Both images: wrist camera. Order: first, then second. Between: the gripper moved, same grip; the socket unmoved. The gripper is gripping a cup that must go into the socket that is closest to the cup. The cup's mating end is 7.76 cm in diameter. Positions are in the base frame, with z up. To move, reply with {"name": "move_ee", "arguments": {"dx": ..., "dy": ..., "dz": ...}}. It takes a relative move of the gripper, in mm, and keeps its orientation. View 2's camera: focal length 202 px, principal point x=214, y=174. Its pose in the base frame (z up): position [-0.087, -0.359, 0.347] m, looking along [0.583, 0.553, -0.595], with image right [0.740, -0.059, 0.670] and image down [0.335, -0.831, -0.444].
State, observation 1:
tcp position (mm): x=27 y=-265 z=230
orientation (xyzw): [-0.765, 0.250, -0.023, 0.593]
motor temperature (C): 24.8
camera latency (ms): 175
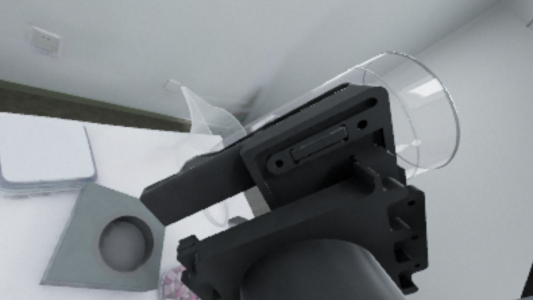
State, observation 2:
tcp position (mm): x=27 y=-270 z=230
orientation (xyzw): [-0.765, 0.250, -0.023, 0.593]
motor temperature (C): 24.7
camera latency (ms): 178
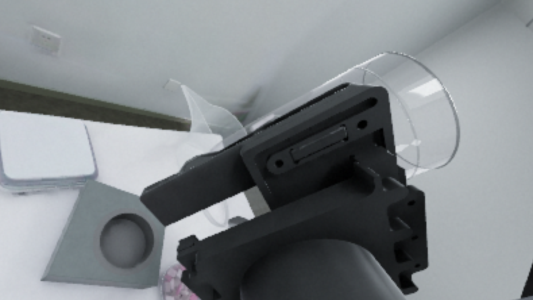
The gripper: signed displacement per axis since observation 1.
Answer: x=0 y=-5 z=0
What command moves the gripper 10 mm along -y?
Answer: {"name": "move_ee", "arguments": {"dx": 0, "dy": -10, "dz": 0}}
